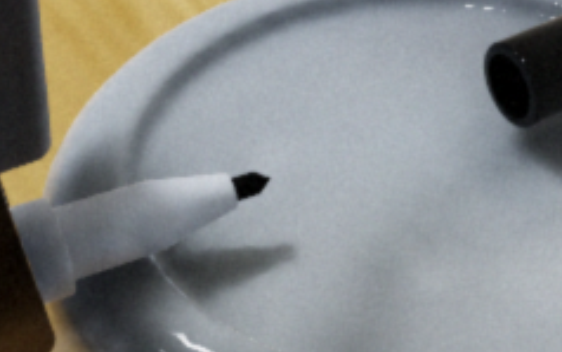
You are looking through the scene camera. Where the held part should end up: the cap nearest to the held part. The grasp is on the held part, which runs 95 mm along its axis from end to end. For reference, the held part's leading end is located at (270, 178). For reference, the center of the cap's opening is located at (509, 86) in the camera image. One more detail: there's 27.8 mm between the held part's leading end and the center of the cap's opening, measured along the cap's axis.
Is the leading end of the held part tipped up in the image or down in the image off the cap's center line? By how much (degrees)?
5 degrees down
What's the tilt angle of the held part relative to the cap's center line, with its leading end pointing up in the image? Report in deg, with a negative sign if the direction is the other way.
-5
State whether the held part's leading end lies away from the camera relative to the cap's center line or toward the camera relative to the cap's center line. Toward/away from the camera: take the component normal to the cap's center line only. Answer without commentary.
away
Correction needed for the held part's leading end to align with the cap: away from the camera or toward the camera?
toward
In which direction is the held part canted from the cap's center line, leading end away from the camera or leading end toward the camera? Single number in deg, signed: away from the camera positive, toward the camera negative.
-10
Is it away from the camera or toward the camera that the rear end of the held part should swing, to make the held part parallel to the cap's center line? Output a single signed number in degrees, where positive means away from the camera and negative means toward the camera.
-10
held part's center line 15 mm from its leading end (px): (122, 225)
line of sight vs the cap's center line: 61 degrees
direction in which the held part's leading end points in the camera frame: [0.87, -0.26, 0.41]
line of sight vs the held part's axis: 78 degrees
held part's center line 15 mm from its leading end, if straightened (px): (133, 235)
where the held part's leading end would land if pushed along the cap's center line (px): (496, 83)
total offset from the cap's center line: 2.4 mm
